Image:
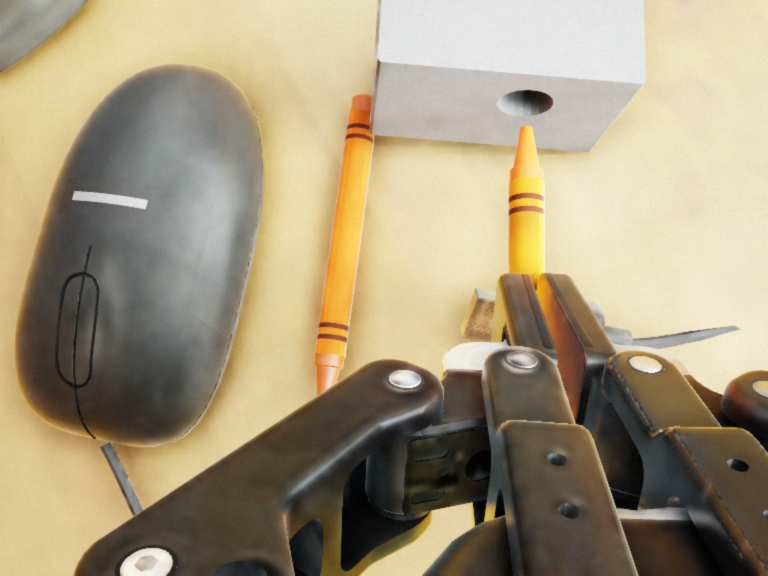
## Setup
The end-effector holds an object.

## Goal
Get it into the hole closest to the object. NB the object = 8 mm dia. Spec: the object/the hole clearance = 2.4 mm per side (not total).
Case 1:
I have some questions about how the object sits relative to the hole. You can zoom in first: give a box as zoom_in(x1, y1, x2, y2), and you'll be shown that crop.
zoom_in(460, 80, 660, 280)
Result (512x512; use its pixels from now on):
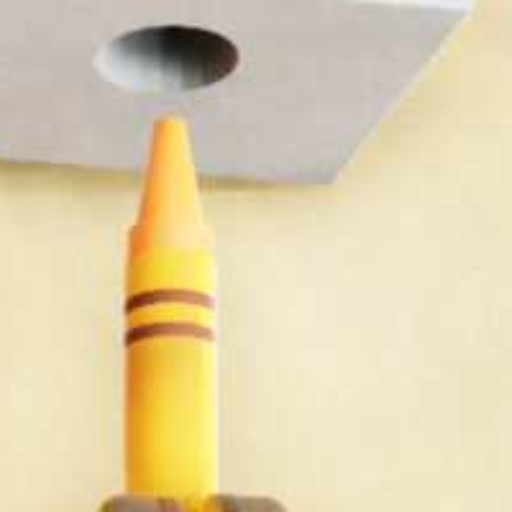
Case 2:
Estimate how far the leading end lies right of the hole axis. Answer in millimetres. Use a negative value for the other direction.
0
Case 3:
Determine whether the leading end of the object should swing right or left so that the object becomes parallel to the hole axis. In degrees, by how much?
right, 0.7 degrees
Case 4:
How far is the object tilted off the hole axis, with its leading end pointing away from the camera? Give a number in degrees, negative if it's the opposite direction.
-0.6
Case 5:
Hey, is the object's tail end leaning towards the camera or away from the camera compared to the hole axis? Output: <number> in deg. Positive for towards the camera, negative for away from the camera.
-0.6
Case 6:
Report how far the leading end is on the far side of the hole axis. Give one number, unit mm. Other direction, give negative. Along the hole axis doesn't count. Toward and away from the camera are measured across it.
2
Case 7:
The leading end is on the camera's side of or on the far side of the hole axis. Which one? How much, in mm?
far side, 2 mm
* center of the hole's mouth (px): [166, 60]
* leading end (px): [169, 119]
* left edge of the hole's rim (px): [95, 62]
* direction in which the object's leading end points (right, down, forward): [0.04, -0.97, 0.23]
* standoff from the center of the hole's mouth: 5 mm
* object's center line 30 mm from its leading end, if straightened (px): [165, 437]
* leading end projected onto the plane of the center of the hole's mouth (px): [169, 68]
